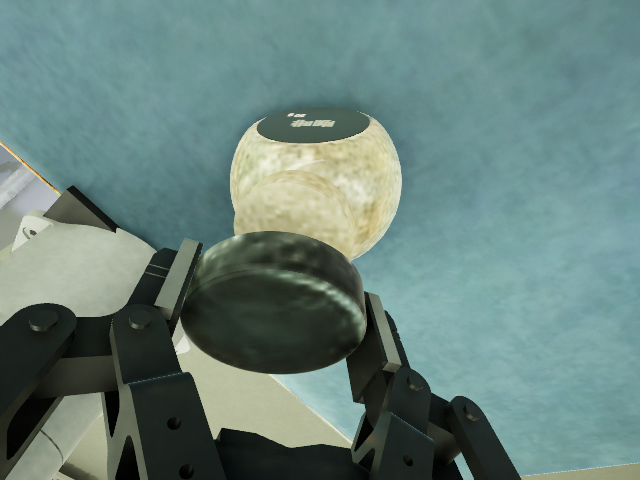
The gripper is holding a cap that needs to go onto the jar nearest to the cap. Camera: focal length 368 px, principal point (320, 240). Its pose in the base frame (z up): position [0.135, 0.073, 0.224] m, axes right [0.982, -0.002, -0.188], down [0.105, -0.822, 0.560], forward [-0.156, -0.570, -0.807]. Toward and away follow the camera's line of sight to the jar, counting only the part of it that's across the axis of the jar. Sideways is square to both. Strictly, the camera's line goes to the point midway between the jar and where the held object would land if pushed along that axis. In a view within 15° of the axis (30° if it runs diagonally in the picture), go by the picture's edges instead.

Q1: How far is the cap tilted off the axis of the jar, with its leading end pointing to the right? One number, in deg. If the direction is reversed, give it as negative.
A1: -12.7
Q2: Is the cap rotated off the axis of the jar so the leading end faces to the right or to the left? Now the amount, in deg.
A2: 12.7° left
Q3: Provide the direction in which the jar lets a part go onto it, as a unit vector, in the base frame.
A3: [0.00, 0.00, -1.00]
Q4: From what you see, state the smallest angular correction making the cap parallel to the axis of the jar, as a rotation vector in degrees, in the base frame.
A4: [-8, -10, 0]
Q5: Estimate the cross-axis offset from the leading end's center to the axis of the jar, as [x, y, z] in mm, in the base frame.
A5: [-2.5, 4.4, 0.0]
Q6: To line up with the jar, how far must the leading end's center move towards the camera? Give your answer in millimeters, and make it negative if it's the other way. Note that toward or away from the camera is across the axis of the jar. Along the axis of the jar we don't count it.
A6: 3
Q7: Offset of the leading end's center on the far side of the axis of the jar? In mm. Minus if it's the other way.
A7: 3
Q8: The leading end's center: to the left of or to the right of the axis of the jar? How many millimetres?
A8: 4 mm right
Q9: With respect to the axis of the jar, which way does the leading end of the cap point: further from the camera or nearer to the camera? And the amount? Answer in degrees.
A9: 3.9° nearer
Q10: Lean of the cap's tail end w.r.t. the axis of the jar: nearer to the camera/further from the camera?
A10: Further
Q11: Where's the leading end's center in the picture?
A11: (278, 294)
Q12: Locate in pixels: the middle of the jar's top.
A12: (291, 238)
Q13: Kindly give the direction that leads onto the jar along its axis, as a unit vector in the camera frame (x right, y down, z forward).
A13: [0.19, -0.56, 0.81]
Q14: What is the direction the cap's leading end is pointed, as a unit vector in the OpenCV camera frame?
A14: [0.00, -0.68, 0.73]
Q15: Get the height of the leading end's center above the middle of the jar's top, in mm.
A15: 31
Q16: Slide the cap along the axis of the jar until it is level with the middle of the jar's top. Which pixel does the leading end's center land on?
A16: (297, 246)
